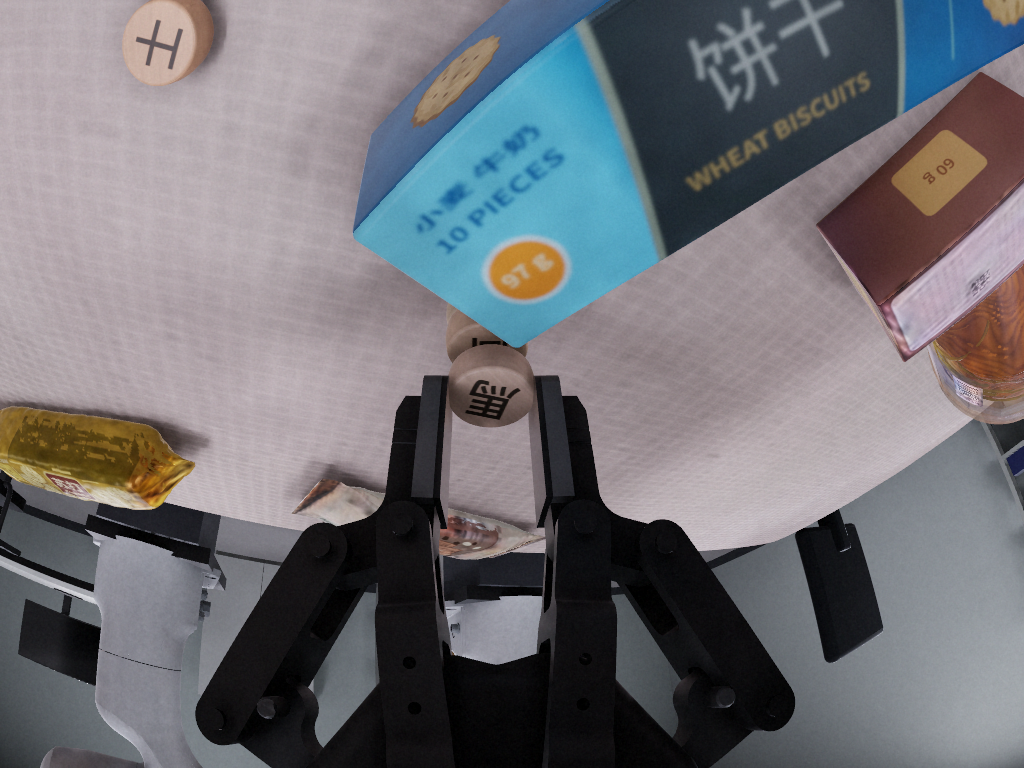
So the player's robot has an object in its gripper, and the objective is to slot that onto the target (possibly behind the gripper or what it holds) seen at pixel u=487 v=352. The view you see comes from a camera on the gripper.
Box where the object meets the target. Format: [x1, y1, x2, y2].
[380, 280, 560, 460]
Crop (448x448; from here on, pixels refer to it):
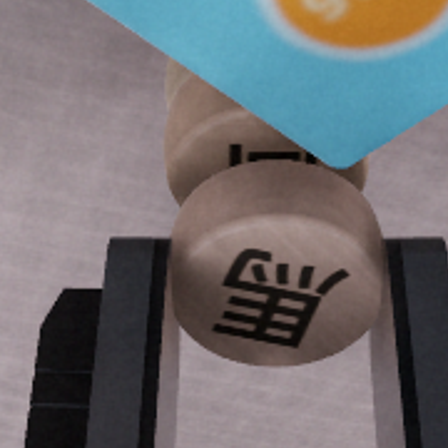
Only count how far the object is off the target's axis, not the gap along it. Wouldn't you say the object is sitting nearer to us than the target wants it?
No
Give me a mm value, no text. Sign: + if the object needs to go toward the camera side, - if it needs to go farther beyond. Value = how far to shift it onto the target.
3
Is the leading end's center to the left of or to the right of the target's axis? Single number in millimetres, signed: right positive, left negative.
1
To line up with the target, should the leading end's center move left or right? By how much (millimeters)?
left, 1 mm
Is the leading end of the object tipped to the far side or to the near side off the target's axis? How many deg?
far side, 9 deg
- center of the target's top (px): (268, 180)
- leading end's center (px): (275, 236)
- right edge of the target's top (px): (370, 174)
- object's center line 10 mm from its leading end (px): (276, 297)
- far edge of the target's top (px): (271, 242)
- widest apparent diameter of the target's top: 204 px
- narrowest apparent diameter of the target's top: 133 px
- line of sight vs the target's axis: 49 deg
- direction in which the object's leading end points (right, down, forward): [-0.05, -0.69, 0.72]
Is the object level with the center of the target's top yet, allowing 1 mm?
no
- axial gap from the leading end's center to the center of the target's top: 7 mm
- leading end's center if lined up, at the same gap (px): (270, 222)
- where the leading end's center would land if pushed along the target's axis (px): (273, 193)
